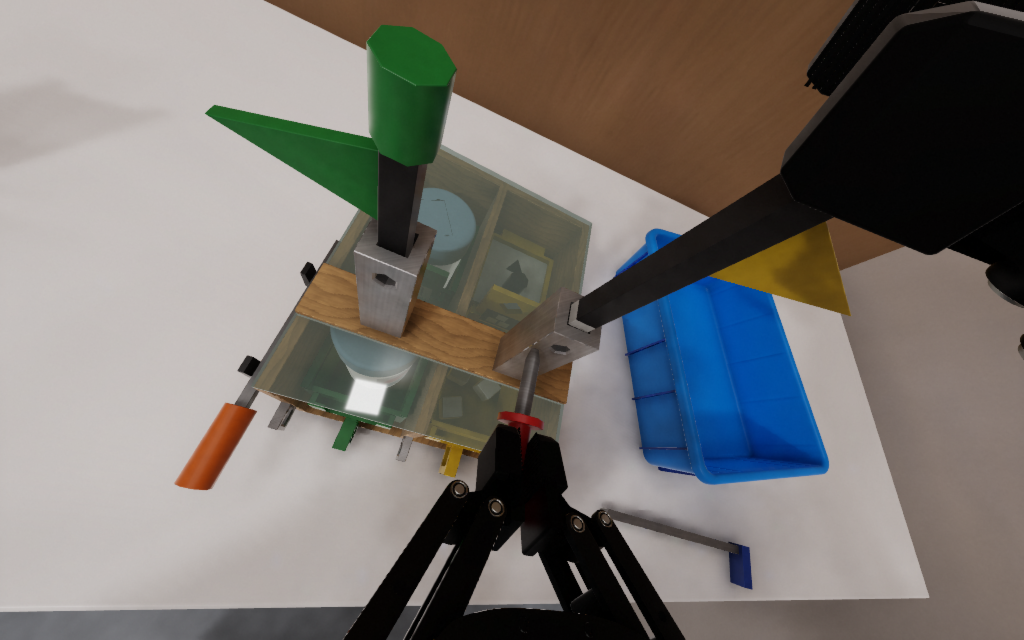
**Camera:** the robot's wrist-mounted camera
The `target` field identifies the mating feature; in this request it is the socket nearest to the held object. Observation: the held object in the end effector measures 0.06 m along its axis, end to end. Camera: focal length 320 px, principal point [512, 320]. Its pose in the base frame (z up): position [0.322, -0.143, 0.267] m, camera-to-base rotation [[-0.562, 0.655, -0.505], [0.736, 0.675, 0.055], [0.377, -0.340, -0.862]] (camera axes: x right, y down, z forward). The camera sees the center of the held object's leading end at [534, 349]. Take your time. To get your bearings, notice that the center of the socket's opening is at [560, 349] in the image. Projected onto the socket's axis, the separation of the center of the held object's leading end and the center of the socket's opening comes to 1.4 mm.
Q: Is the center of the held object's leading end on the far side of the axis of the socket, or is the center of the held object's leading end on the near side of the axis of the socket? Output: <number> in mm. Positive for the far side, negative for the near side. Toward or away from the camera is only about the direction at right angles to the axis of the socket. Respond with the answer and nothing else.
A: +1.4
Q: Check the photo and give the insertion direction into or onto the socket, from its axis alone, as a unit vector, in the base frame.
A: [-0.92, -0.40, 0.00]
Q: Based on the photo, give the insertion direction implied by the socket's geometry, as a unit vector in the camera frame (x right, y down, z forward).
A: [0.22, -0.87, 0.44]
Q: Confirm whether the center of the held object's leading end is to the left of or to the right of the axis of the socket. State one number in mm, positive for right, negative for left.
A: -9.9
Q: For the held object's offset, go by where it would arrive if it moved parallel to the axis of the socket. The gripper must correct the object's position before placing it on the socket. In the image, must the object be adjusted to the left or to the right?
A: To the right
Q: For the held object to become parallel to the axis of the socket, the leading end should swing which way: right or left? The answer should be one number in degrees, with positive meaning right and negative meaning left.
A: +1
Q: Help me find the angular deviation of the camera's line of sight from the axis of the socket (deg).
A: 67 degrees
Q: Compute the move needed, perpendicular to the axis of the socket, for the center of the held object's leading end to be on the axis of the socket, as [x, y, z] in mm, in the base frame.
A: [-3.4, 7.8, 5.4]
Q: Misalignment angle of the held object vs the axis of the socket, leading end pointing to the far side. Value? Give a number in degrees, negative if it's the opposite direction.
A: -3
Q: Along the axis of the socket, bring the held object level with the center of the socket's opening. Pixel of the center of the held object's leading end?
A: [535, 346]
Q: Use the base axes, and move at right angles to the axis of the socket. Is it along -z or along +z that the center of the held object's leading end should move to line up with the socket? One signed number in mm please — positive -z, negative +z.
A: -5.4
